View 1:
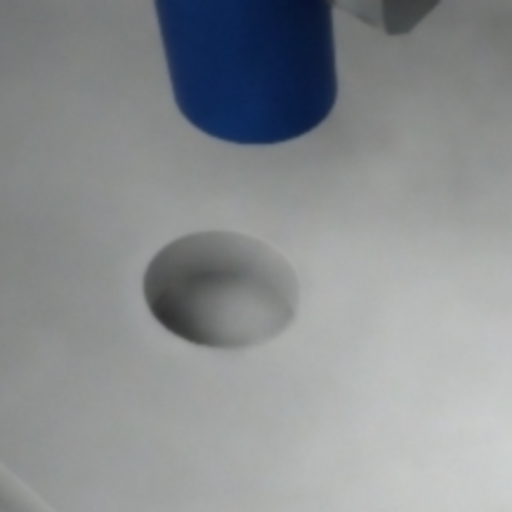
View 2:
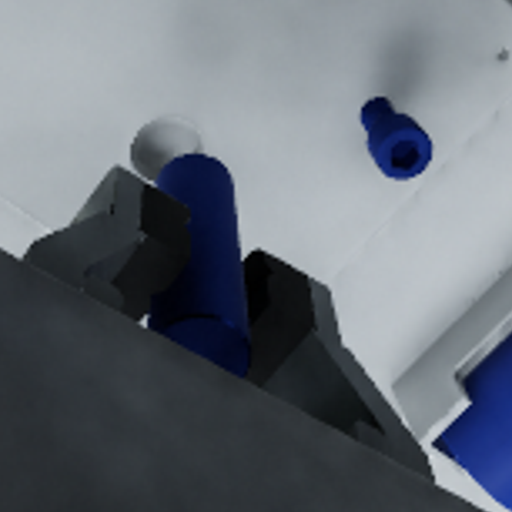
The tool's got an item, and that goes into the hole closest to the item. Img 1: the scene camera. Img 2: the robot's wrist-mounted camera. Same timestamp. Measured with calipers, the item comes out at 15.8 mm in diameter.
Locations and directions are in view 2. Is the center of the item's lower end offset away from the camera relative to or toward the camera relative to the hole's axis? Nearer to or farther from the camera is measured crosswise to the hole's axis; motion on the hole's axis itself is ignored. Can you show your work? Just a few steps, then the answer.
View 2: leading end at (194, 187), hole at (167, 151)
View 1: leading end at (256, 90), hole at (223, 286)
Let g be the gap along the axis, d the offset away from view 2's camera, and s the offset to the right in view 2
s ≈ 3.8 mm
In view 2 it looks 8.1 mm out along the axis: 0.47 g + 0.88 d - 0.02 s = 8.1
In view 1 it looks 19.7 mm out along the axis: 0.63 g - 0.77 d + 0.09 s = 19.7
Solving: g = 25.5 mm, d = -4.3 mm
=> Toward
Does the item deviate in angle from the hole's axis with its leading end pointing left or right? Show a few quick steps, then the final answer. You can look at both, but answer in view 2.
Leading end at (194, 187)
30 mm back along its center line: (196, 280)
If it were straight, that would be at (217, 277)
The difference has a component of 20.8 px left
At about 5.98 px/mm, that's 20.8 / 5.98 = 3.5 mm
Its rear end leans asin(3.5 / 30) = 7° that way, so its leading end points right
=> Right
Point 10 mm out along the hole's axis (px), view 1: (223, 227)
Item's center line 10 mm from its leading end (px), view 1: (245, 10)
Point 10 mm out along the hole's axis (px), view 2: (172, 172)
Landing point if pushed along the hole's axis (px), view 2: (179, 130)
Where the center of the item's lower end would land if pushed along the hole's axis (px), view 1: (253, 255)
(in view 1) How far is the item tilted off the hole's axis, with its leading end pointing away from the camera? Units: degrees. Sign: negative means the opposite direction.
0
